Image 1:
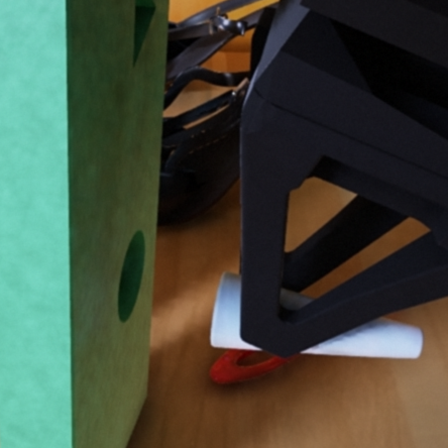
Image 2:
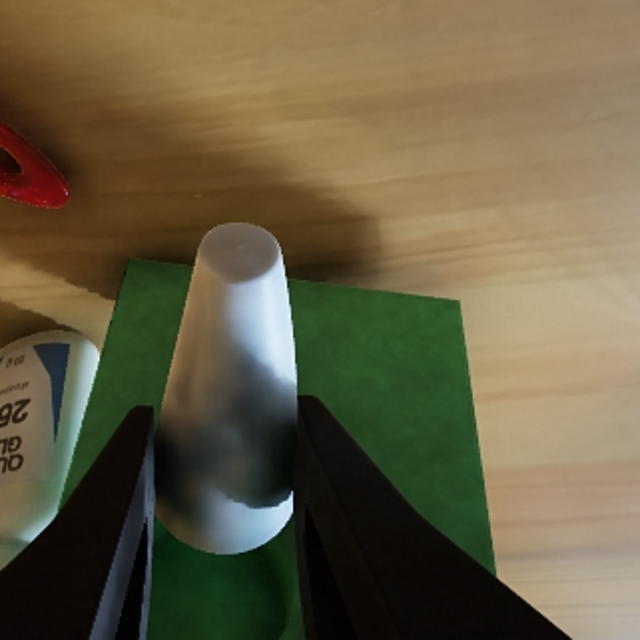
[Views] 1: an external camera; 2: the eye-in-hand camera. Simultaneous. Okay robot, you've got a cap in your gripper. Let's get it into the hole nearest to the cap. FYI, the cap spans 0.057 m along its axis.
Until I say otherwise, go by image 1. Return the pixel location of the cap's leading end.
(217, 308)
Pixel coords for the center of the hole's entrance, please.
(132, 276)
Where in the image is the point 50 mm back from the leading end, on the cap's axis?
(395, 338)
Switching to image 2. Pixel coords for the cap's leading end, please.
(221, 483)
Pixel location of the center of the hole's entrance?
(210, 581)
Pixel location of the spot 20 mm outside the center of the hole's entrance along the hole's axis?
(214, 535)
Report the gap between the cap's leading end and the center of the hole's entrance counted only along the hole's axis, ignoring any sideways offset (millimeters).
26 mm
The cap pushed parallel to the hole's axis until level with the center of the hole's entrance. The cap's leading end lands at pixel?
(215, 548)
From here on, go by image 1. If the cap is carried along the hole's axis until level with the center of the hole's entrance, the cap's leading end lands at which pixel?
(131, 292)
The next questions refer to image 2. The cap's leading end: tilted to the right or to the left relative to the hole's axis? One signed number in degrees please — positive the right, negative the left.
0.3
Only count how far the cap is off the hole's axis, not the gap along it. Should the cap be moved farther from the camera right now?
No
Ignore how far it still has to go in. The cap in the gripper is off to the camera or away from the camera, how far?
Away from the camera, 6 mm.
